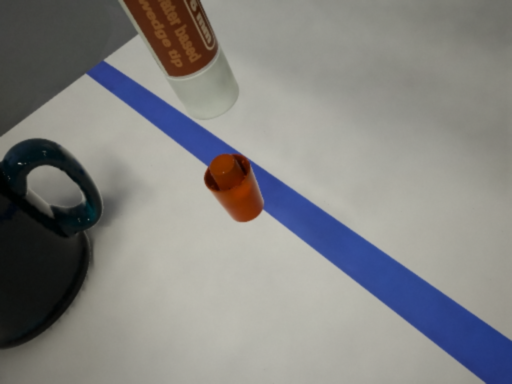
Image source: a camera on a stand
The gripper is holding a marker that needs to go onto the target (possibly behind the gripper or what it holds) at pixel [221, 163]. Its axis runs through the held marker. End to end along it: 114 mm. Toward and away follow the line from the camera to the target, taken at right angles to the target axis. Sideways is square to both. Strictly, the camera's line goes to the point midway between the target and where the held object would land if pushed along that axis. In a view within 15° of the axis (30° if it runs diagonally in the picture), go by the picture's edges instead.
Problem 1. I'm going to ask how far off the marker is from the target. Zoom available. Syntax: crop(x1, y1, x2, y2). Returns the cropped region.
crop(110, 0, 370, 260)
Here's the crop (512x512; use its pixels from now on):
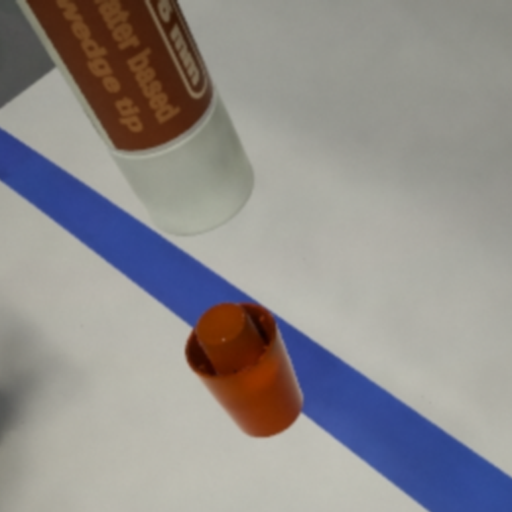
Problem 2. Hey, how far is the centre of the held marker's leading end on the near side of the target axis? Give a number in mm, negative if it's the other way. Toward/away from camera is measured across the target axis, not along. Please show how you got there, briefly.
Leading end at [201, 192], target at [219, 321]
Gap along the axis ≈ 29.5 mm
Pushed straight on, it lands at [262, 315]
Its miss has a component of 14.9 px to the near side
Scale that way ≈ 3.89 px/mm
Offset = 14.9 / 3.89 = 3.8 mm
Answer: 3.8
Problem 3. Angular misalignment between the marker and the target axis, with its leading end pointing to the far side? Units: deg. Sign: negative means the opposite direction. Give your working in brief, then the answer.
If it were straight, the marker would be seen about 54° from end-on
It's seen about 50° from end-on
Its tail end leans 54 - 50 = 4° to the near side, so its leading end points to the far side
Answer: 4
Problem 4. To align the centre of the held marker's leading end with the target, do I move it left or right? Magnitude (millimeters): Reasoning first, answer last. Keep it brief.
Leading end at [201, 192], target at [219, 321]
Gap along the axis ≈ 29.5 mm
Pushed straight on, it lands at [262, 315]
Its miss has a component of 39.8 px right
Scale that way ≈ 5.55 px/mm
Offset = 39.8 / 5.55 = 7.2 mm
Answer: 7.2 mm left
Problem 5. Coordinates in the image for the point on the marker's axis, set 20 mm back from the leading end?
[146, 89]
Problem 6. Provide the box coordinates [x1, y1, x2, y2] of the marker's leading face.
[148, 150, 255, 237]
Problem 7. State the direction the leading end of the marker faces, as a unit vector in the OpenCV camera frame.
[0.28, 0.52, 0.81]
